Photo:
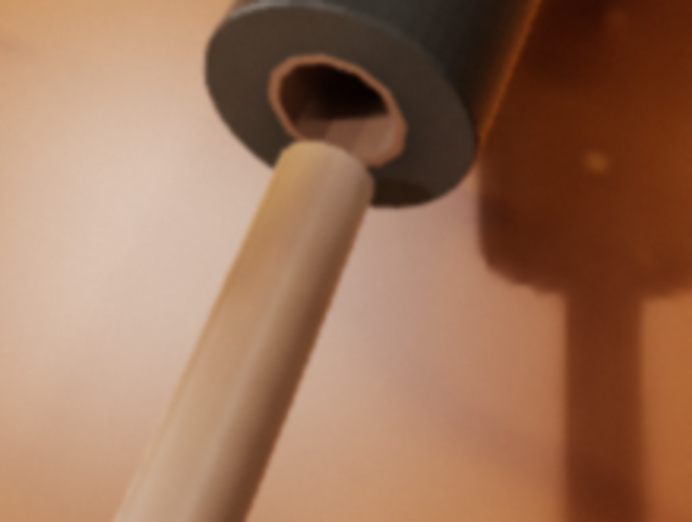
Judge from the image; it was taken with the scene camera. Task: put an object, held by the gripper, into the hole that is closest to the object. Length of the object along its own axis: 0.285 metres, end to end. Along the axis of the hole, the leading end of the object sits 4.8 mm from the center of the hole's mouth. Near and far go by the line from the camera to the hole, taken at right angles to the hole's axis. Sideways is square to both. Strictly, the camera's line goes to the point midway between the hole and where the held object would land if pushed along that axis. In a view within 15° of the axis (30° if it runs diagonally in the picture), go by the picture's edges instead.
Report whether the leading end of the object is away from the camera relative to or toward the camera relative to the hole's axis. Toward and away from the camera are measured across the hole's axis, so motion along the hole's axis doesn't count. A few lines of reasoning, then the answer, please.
Leading end at (329, 169), hole at (336, 112)
Gap along the axis ≈ 4.8 mm
Pushed straight in, it lands at (350, 128)
Its miss has a component of 8.4 px away from the camera
Scale that way ≈ 6.76 px/mm
Offset = 8.4 / 6.76 = 1.2 mm
=> away
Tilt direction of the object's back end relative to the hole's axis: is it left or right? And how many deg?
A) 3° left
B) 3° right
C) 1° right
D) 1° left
B
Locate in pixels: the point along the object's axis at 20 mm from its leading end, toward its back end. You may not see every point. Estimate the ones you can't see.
(238, 378)
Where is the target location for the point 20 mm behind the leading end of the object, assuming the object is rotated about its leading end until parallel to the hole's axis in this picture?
(231, 368)
